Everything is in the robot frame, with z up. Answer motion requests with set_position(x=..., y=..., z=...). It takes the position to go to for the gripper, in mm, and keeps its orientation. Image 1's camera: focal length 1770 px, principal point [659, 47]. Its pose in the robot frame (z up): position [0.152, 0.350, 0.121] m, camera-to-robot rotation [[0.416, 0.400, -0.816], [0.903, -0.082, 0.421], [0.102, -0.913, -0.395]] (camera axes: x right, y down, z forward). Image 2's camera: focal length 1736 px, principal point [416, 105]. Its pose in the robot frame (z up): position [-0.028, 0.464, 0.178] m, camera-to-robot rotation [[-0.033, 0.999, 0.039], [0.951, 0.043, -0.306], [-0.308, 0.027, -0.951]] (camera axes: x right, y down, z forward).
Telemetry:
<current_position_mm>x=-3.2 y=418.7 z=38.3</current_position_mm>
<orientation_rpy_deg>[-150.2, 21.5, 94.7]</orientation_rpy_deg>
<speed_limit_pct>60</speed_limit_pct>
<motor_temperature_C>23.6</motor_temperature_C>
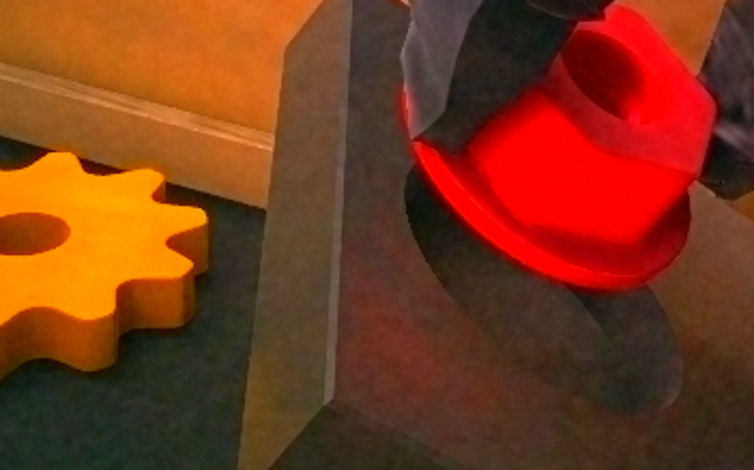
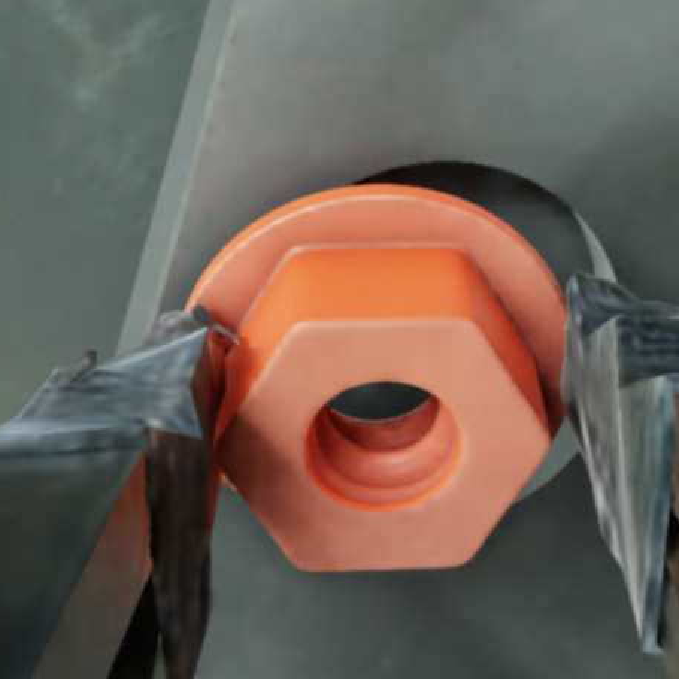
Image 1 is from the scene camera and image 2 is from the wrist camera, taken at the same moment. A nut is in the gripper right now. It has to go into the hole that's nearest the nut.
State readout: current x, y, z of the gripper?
x=-3.2 y=418.7 z=38.3
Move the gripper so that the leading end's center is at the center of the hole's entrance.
set_position(x=-1.6, y=419.7, z=24.8)
